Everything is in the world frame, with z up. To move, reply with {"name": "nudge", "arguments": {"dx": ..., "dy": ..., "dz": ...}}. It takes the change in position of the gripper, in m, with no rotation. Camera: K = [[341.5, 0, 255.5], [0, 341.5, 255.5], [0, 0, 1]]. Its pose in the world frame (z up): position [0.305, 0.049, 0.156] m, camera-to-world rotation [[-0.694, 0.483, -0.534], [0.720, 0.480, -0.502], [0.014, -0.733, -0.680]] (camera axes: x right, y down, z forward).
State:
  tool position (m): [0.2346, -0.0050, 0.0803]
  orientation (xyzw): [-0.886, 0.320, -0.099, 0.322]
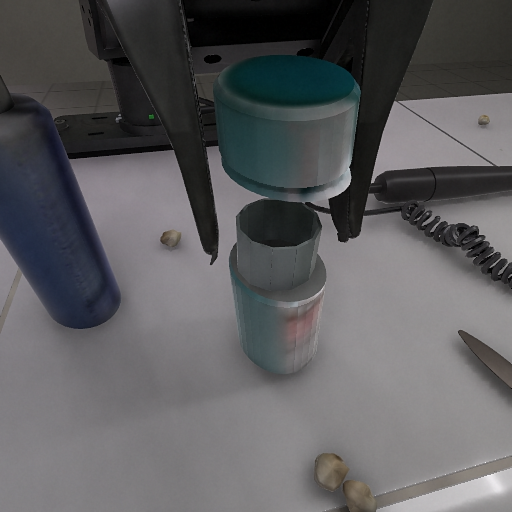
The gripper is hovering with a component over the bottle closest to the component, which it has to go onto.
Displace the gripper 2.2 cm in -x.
{"name": "nudge", "arguments": {"dx": -0.0220, "dy": 0.0000, "dz": 0.0000}}
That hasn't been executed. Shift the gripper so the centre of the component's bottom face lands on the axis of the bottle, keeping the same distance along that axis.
{"name": "nudge", "arguments": {"dx": -0.0021, "dy": -0.0024, "dz": 0.0000}}
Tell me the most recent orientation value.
[-0.886, 0.320, -0.099, 0.322]
